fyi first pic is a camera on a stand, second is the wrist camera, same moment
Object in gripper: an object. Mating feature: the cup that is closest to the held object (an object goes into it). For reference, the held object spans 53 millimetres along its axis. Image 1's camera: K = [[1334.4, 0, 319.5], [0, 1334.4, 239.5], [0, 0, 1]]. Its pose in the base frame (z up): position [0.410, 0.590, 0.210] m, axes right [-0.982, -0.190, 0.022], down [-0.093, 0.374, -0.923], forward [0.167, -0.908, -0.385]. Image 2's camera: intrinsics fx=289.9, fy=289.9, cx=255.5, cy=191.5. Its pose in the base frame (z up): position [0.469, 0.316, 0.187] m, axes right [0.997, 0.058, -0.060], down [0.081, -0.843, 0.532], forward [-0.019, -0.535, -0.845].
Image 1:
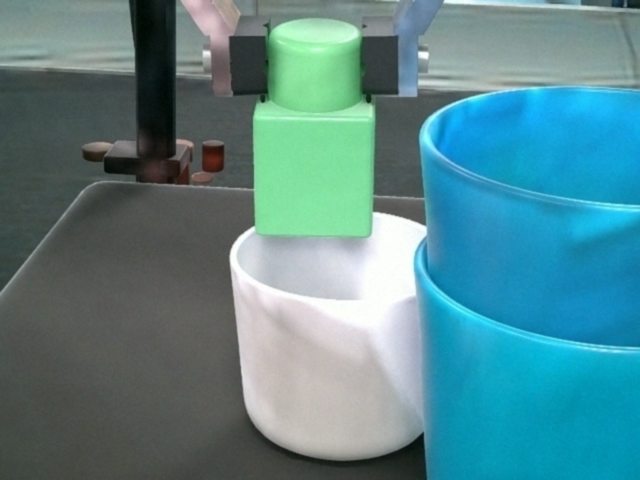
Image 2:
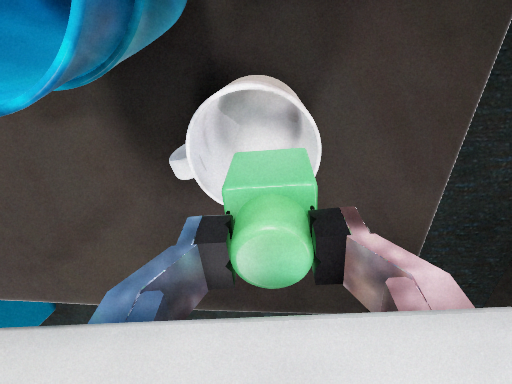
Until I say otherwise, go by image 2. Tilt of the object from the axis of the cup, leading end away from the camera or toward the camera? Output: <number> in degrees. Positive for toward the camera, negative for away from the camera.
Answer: -5

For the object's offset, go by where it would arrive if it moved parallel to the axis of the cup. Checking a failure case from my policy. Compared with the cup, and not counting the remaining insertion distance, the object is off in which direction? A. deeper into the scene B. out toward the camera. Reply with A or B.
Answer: A

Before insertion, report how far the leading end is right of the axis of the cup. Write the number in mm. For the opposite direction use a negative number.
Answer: 10.2

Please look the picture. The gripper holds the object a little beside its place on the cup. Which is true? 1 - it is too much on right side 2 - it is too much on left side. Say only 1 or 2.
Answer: 1

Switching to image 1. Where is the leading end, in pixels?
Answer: [315, 213]

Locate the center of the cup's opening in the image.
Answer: [345, 254]

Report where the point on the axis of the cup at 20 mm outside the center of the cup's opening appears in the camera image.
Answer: [347, 186]

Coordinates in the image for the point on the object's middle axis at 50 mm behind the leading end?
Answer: [316, 41]

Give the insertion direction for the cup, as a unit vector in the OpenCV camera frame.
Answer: [-0.02, 0.92, 0.39]

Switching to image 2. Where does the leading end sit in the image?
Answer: [272, 182]

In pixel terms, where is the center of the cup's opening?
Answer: [251, 156]

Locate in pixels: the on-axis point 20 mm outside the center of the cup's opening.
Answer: [248, 177]

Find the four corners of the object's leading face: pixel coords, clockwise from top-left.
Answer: [233, 151], [306, 146], [307, 210], [241, 213]

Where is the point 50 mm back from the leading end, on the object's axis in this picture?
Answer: [271, 254]

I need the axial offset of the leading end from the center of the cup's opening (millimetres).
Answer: 8.2 mm

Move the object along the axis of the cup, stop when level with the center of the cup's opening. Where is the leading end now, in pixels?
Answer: [272, 173]

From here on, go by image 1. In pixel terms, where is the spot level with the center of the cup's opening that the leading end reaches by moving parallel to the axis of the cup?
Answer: [315, 240]
